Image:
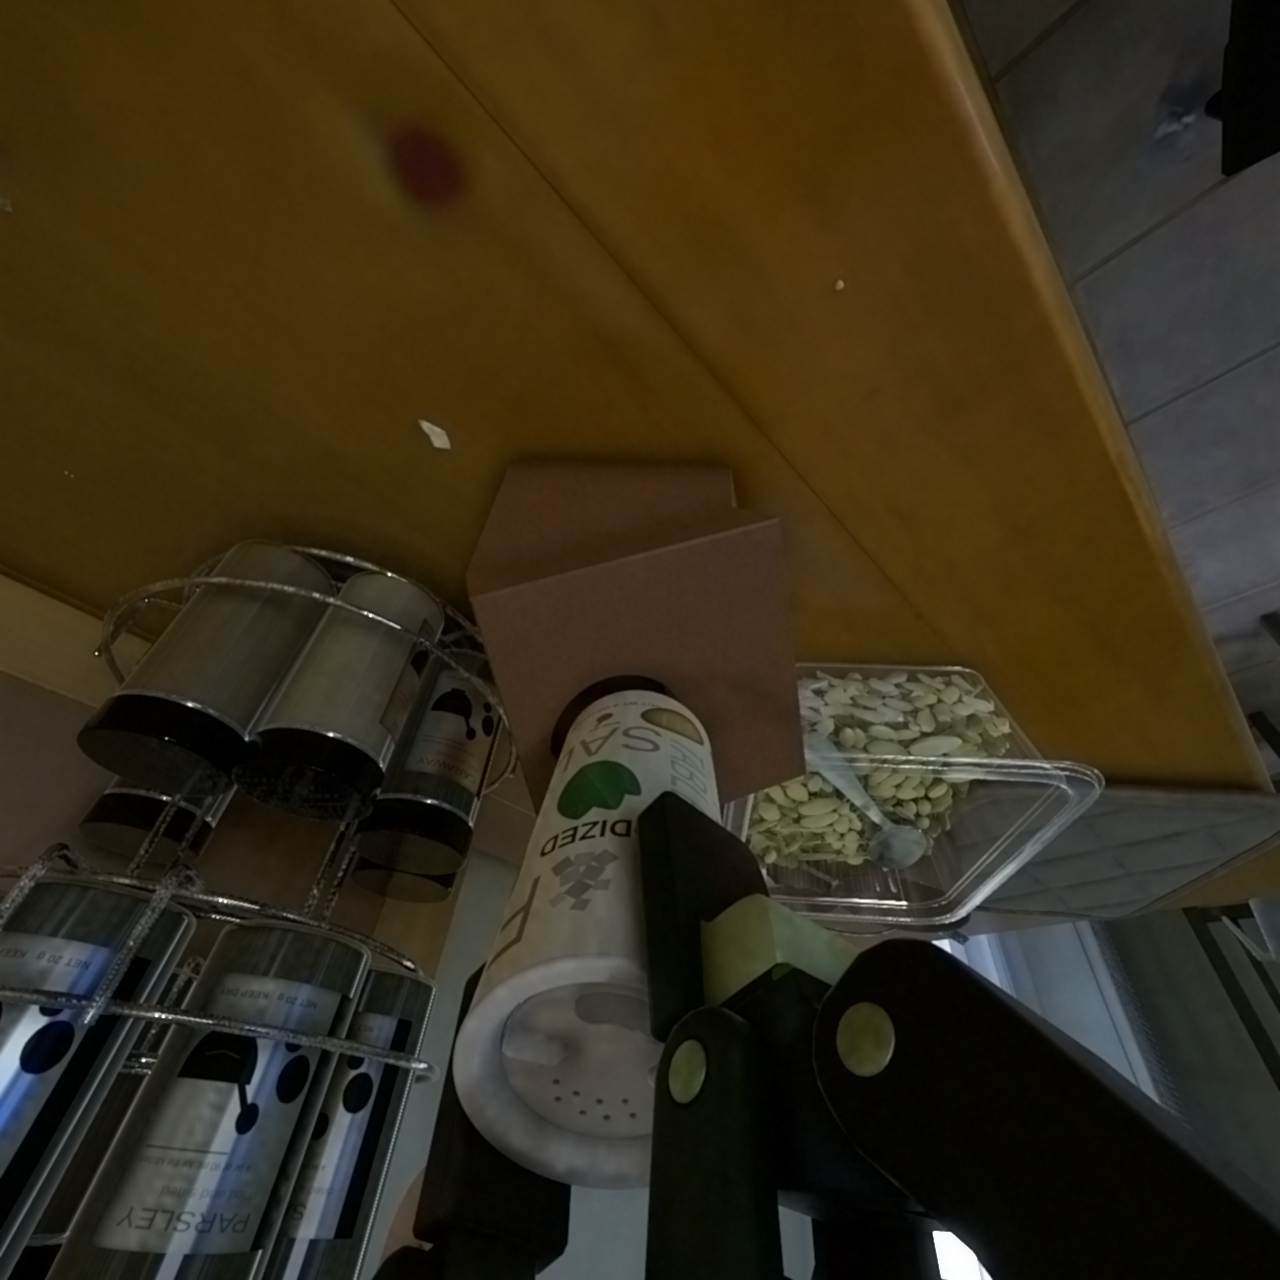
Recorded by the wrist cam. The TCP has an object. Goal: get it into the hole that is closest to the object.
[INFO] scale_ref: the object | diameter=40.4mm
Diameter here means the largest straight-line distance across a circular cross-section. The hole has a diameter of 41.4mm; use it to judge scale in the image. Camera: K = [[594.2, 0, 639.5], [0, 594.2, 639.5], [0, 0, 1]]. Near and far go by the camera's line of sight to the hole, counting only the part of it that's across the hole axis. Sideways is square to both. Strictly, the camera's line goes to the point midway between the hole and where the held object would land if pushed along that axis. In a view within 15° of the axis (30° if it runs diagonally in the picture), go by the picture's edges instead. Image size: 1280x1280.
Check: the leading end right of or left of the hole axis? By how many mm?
2 mm right
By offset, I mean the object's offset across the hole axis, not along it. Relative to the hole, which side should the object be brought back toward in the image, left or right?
Left
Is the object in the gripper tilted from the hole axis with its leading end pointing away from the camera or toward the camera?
Away
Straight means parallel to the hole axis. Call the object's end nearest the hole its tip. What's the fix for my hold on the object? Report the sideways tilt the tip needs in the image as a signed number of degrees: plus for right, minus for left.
-17°
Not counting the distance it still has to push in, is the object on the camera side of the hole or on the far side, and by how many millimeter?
On the far side, 1 mm.
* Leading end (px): [637, 755]
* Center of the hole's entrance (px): [621, 741]
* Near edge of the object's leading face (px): [606, 694]
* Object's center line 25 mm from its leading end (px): [632, 805]
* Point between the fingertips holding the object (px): [610, 906]
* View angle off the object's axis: 28 degrees
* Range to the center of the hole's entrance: 17.4 cm
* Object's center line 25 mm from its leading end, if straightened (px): [667, 804]
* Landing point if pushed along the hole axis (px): [629, 741]
